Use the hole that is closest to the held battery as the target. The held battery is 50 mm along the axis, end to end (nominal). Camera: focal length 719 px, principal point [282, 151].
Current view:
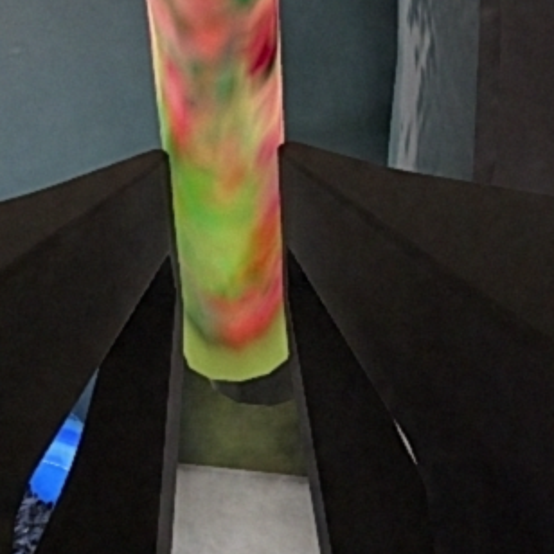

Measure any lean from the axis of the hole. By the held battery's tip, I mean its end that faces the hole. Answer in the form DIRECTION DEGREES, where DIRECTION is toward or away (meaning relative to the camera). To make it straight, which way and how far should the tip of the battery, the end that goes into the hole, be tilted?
away 3
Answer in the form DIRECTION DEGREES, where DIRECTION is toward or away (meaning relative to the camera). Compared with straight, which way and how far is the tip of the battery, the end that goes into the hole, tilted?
toward 3
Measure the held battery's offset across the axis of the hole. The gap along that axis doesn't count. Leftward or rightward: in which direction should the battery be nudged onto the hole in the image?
Rightward
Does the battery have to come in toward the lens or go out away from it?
out
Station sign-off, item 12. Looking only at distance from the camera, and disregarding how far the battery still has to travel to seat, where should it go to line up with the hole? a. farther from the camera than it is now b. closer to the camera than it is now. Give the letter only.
a
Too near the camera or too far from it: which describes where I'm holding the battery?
Too near the camera.
